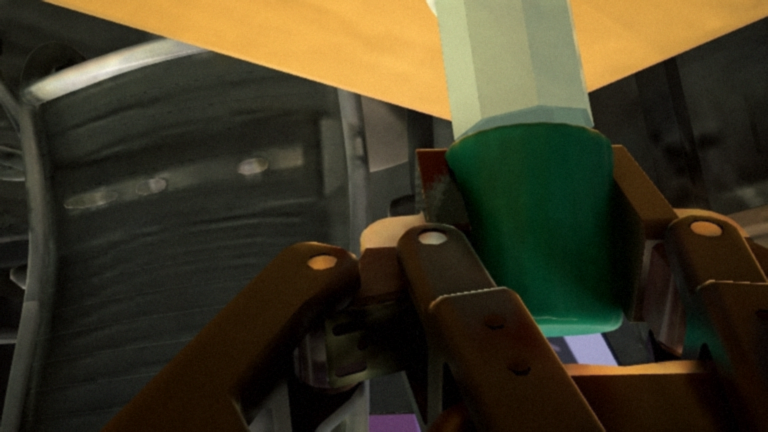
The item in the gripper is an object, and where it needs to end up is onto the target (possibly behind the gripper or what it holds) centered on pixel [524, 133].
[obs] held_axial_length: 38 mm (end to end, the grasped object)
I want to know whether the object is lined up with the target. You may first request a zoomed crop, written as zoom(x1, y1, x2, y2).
zoom(370, 40, 690, 360)
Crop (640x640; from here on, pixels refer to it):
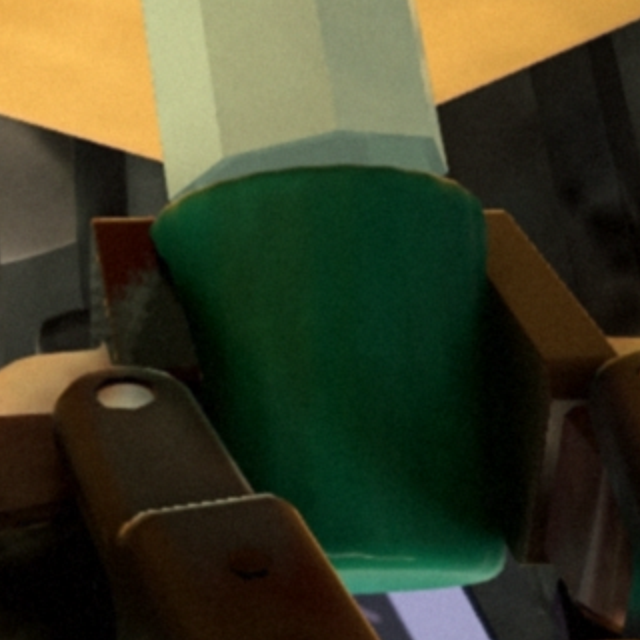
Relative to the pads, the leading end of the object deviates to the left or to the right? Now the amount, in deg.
2° right
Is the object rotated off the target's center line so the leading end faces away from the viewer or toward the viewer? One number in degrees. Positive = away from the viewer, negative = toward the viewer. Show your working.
If it were straight, the object would be seen about 71° from end-on
It's seen about 72° from end-on
Its back end leans 72 - 71 = 1° away from the viewer, so its leading end points toward the viewer
=> -1
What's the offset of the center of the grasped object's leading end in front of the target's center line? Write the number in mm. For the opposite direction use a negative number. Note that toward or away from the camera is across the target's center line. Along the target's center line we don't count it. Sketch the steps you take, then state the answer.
Leading end at [313, 216], target at [308, 187]
Gap along the axis ≈ 2.3 mm
Pushed straight on, it lands at [309, 195]
Its miss has a component of 8.4 px away from the viewer
Scale that way ≈ 3.18 px/mm
Offset = 8.4 / 3.18 = 2.6 mm
=> -2.6
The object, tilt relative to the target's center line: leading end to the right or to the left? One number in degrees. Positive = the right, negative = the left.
6
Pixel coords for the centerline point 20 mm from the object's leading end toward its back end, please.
[322, 402]
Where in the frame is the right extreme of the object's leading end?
[483, 203]
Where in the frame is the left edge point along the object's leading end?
[150, 228]
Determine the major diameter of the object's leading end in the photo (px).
335
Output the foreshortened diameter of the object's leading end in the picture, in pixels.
103
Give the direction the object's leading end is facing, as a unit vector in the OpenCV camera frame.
[-0.01, -0.97, 0.23]
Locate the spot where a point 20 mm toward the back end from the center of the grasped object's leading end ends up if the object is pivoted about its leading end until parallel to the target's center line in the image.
[344, 400]
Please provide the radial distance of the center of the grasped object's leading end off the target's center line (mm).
2.6
